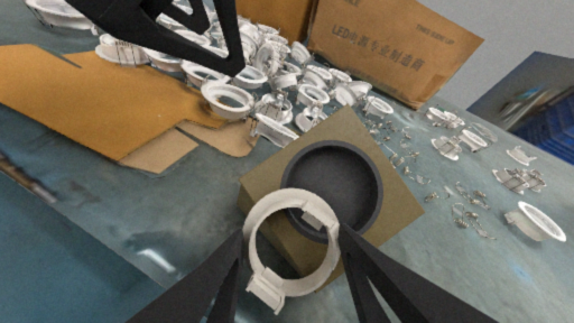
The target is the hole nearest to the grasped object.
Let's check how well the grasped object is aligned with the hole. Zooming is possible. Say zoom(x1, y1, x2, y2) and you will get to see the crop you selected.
zoom(150, 43, 430, 323)
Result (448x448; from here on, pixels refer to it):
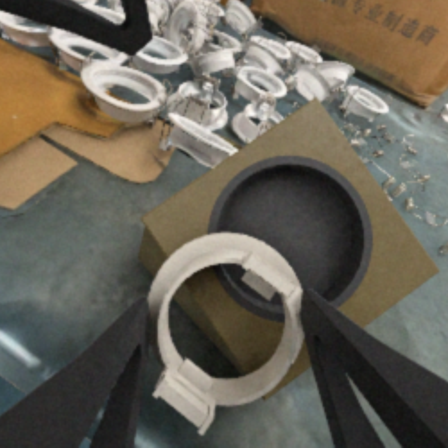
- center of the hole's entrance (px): (290, 238)
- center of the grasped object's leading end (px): (226, 312)
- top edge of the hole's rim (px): (289, 163)
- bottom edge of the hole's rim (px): (291, 314)
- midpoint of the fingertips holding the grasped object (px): (225, 305)
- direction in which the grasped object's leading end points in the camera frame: [0.00, 0.13, 0.99]
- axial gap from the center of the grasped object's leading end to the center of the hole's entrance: 6.6 mm
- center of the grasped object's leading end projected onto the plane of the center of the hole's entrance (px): (225, 306)
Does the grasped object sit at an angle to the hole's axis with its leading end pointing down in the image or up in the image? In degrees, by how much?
4.6° down
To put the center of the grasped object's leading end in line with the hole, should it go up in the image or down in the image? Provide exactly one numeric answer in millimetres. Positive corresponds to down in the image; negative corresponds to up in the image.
-28.0
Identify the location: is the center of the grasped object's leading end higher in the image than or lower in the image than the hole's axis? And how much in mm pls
28.0 mm lower
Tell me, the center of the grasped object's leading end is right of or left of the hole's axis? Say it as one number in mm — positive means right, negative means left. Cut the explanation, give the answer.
-27.5
